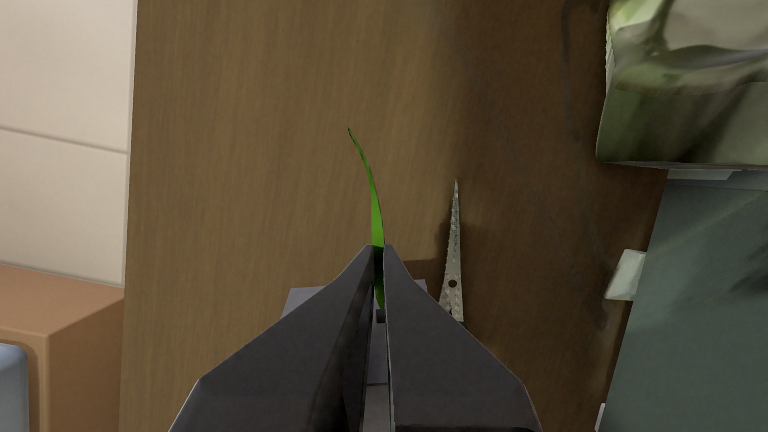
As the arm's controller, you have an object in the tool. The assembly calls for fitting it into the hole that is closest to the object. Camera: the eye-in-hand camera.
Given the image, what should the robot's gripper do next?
Twist the object 9.6 deg anticlockwise, as seen from its tail end. Shift the object 2.2 mm to the right and 3.1 mm nearer to the camera. Then push it straight in.
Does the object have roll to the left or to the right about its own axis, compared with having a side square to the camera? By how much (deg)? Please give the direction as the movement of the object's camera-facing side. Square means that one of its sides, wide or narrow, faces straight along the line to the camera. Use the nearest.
12.7 deg left
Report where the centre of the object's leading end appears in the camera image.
[382, 307]
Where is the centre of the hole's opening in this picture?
[388, 315]
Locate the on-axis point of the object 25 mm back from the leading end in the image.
[378, 266]
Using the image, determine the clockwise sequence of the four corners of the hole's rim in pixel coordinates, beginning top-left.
[375, 309], [400, 307], [401, 321], [375, 323]
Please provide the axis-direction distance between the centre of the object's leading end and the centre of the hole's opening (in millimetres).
2.1
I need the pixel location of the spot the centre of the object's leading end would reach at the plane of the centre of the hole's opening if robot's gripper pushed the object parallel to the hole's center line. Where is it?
[382, 310]
